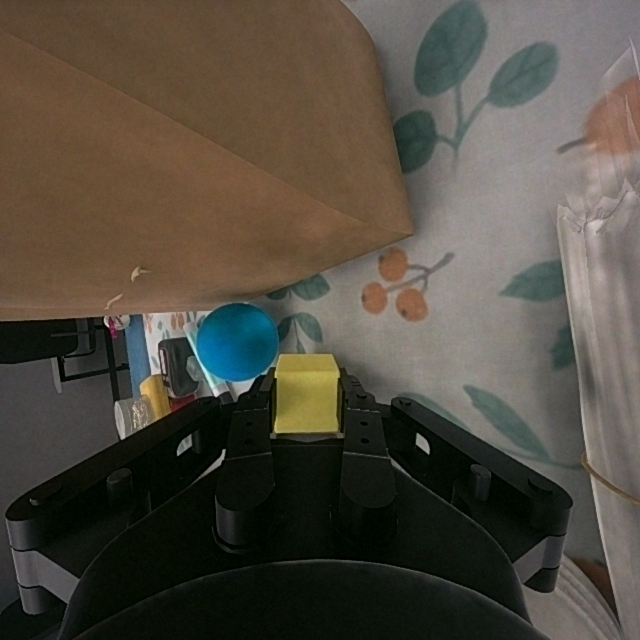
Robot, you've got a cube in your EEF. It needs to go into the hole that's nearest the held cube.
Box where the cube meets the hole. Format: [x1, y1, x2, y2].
[230, 330, 430, 530]
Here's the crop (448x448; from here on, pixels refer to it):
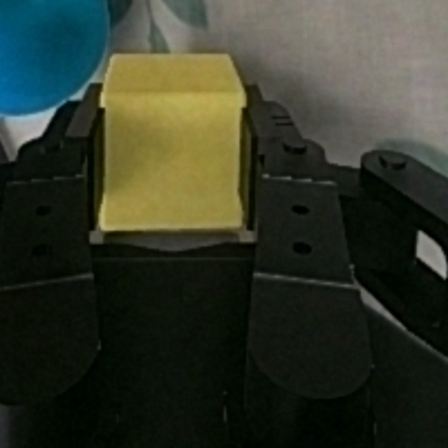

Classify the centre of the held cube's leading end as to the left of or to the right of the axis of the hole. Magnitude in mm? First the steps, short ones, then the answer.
Leading end at (170, 193), hole at (170, 277)
Gap along the axis ≈ 13.0 mm
Pushed straight in, it lands at (169, 236)
Its miss has a component of 2.1 px to the left
Scale that way ≈ 3.69 px/mm
Offset = 2.1 / 3.69 = 0.6 mm
=> Left, 0.6 mm

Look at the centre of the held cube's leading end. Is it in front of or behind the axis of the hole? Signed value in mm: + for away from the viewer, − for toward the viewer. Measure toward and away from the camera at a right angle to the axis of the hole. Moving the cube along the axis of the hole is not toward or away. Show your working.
Leading end at (170, 193), hole at (170, 277)
Gap along the axis ≈ 13.0 mm
Pushed straight in, it lands at (169, 236)
Its miss has a component of 40.8 px away from the viewer
Scale that way ≈ 2.41 px/mm
Offset = 40.8 / 2.41 = 16.9 mm
=> 16.9

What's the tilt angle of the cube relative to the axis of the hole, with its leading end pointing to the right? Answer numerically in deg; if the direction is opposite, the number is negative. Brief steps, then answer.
Leading end at (170, 193)
30 mm back along its center line: (172, 92)
If it were straight, that would be at (172, 92)
The difference has a component of 0.2 px to the left
At about 3.63 px/mm, that's 0.2 / 3.63 = 0.1 mm
Its rear end leans asin(0.1 / 30) = 0° that way
=> 0

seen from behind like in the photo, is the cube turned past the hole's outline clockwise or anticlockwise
anticlockwise

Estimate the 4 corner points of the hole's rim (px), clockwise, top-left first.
(104, 231), (238, 231), (256, 336), (81, 337)

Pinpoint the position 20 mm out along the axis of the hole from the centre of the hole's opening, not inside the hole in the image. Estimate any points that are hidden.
(172, 204)

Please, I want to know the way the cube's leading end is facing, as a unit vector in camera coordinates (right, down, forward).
[-0.02, 0.99, 0.14]
